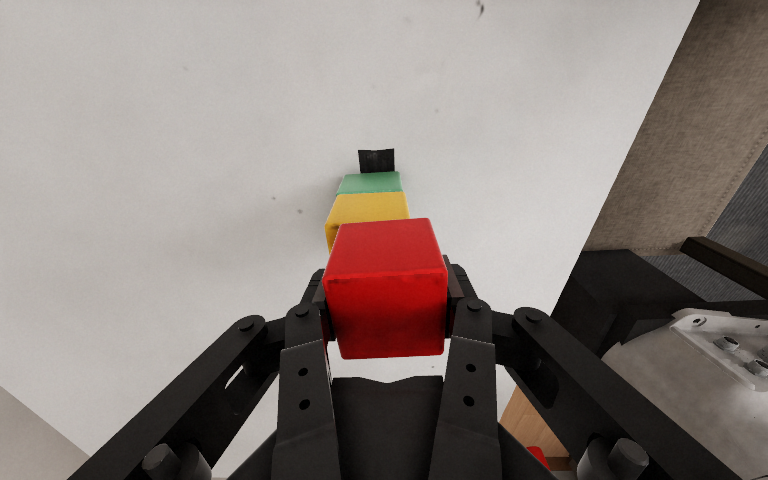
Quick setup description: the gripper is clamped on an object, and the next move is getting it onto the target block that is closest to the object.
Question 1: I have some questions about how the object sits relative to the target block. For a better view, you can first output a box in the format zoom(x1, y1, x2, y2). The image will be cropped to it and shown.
zoom(270, 160, 490, 380)
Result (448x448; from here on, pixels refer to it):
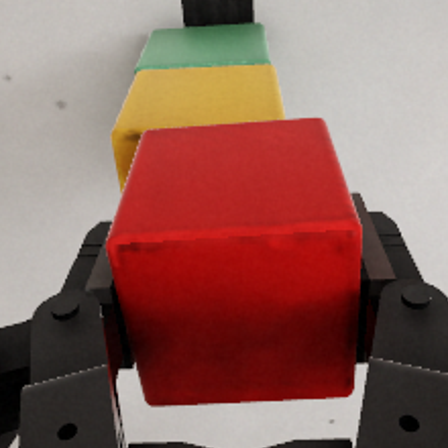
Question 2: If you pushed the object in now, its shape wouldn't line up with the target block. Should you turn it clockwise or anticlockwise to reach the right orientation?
Turn it clockwise.
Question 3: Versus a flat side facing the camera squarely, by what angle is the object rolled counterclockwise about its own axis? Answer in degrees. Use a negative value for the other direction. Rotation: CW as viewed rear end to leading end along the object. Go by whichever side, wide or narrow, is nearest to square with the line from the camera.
3.7
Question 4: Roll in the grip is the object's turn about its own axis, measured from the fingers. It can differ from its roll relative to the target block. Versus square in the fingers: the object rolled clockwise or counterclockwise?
Counterclockwise
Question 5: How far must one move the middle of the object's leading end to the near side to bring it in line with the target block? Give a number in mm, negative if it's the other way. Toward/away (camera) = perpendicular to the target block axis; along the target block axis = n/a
-4
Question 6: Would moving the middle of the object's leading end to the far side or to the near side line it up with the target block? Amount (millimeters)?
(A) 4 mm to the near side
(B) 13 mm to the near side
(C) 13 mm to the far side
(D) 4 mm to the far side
D
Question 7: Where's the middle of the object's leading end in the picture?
(239, 197)
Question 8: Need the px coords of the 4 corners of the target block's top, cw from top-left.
(108, 133), (287, 125), (287, 264), (134, 269)
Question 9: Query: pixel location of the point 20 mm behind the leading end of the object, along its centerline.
(240, 244)
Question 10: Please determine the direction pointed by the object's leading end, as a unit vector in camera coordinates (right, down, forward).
[0.01, -0.50, 0.86]
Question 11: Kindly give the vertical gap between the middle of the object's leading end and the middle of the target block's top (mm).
2
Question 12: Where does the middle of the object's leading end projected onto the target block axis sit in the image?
(204, 208)
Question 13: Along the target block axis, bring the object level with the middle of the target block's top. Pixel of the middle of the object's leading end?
(239, 193)
